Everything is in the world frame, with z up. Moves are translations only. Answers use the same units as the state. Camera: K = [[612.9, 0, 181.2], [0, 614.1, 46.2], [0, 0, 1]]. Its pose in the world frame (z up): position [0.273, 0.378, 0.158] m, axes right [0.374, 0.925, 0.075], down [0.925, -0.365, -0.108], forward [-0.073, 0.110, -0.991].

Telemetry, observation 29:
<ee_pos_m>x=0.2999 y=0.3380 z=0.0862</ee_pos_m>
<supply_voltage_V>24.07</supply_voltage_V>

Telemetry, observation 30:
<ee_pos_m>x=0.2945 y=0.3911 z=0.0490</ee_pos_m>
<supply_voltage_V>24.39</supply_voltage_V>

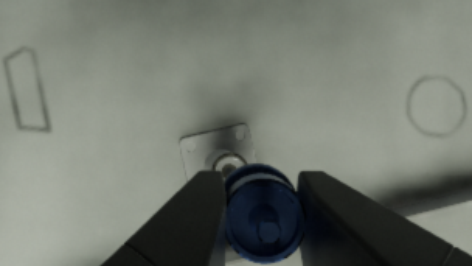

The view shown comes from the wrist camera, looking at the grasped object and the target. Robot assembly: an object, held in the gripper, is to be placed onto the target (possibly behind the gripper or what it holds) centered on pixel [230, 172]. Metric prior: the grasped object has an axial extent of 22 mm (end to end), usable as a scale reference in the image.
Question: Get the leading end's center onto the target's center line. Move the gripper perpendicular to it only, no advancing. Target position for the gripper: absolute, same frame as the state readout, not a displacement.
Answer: x=0.2908 y=0.3912 z=0.0490

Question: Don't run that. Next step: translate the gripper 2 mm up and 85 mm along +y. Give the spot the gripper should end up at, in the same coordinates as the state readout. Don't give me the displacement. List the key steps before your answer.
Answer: Now at x=0.2945 y=0.3911 z=0.0490
Move by x=0.0000 y=0.0850 z=0.0020
x: 0.2945 + 0.0000 = 0.2945
y: 0.3911 + 0.0850 = 0.4761
z: 0.0490 + 0.0020 = 0.0510
Answer: x=0.2945 y=0.4761 z=0.0510

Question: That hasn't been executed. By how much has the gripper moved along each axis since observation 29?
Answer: x=-0.0054 y=0.0531 z=-0.0372
